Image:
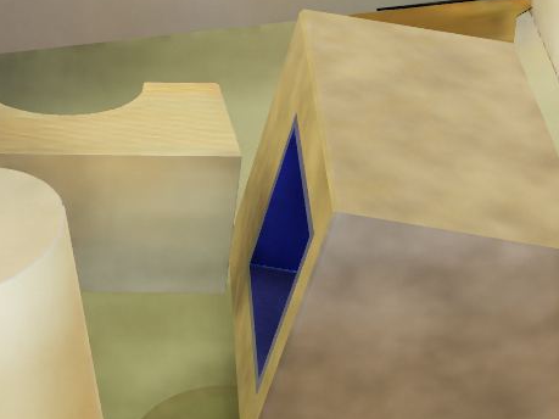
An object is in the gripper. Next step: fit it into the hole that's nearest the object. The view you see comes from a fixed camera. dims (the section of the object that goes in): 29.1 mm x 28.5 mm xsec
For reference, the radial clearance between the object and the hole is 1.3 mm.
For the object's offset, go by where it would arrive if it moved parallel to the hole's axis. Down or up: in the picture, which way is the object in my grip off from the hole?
up

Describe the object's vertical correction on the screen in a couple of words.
Move it down

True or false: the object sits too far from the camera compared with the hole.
True

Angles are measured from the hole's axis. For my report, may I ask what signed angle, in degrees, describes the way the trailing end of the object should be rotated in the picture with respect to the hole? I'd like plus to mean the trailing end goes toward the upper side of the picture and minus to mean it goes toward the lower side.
+9°

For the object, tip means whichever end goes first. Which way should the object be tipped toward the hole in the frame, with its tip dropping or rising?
dropping

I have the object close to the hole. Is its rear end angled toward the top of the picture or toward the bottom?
Bottom
